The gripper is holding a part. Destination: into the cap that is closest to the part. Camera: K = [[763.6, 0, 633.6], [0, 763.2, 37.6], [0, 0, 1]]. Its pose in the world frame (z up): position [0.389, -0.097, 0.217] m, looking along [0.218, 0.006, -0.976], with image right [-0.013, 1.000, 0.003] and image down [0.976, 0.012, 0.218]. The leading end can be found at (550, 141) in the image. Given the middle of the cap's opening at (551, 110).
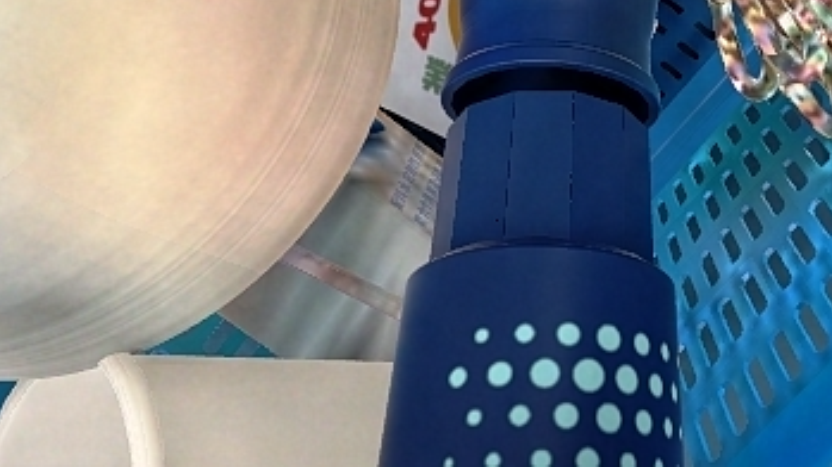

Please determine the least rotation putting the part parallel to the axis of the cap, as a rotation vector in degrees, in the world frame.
[1, 7, -1]
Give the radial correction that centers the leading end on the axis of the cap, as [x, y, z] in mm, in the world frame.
[3.4, -0.7, -3.9]
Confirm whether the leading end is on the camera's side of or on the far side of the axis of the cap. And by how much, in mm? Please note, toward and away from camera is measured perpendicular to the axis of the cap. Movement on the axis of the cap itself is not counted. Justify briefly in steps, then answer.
Leading end at (550, 141), cap at (551, 110)
Gap along the axis ≈ 9.1 mm
Pushed straight in, it lands at (552, 101)
Its miss has a component of 9.7 px towards the camera
Scale that way ≈ 1.85 px/mm
Offset = 9.7 / 1.85 = 5.2 mm
Final answer: 5.2 mm to the camera's side
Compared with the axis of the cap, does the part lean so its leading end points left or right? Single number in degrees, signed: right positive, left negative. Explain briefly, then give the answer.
Leading end at (550, 141)
50 mm back along its center line: (536, 405)
If it were straight, that would be at (532, 409)
The difference has a component of 3.7 px right
At about 5.84 px/mm, that's 3.7 / 5.84 = 0.6 mm
Its rear end leans asin(0.6 / 50) = 1° that way, so its leading end points left
Final answer: -1
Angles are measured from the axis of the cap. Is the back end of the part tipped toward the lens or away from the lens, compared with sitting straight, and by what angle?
Toward the lens, 7°
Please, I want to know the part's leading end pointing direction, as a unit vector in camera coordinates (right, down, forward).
[-0.02, -0.81, 0.58]
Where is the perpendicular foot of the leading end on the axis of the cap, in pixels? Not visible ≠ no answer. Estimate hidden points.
(549, 150)
